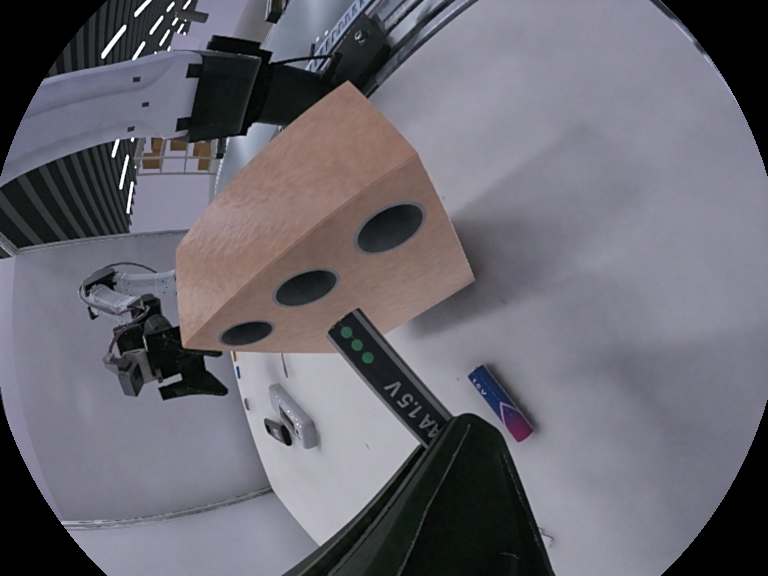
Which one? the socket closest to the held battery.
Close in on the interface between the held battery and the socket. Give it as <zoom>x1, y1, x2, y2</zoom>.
<zoom>180, 110, 540, 470</zoom>
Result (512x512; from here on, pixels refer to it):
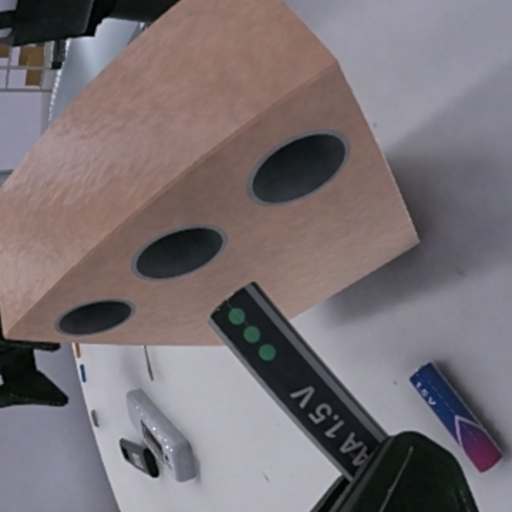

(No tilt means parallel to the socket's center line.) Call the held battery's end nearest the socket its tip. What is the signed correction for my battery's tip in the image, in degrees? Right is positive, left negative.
17°

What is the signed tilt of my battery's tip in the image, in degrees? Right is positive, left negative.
-17°

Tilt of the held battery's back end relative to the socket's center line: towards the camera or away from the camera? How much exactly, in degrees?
11 degrees away

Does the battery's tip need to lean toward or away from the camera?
It needs to lean away from the camera.

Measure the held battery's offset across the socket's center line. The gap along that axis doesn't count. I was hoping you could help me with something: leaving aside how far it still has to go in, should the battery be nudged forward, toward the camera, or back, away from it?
back

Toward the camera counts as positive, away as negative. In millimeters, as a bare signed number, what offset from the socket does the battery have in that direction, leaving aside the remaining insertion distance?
1

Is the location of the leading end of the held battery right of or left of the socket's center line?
Right

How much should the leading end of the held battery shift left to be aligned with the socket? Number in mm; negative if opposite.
+5
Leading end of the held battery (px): (229, 299)
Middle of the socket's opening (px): (180, 255)
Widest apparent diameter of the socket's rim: 91 px
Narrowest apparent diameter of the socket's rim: 43 px
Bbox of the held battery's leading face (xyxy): [204, 278, 253, 319]
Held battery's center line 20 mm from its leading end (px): (309, 393)
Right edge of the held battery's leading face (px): (253, 279)
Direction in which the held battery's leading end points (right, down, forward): [-0.65, -0.75, 0.12]
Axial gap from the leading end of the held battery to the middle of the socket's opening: 11 mm
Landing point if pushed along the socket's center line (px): (206, 241)
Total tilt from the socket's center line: 20 degrees
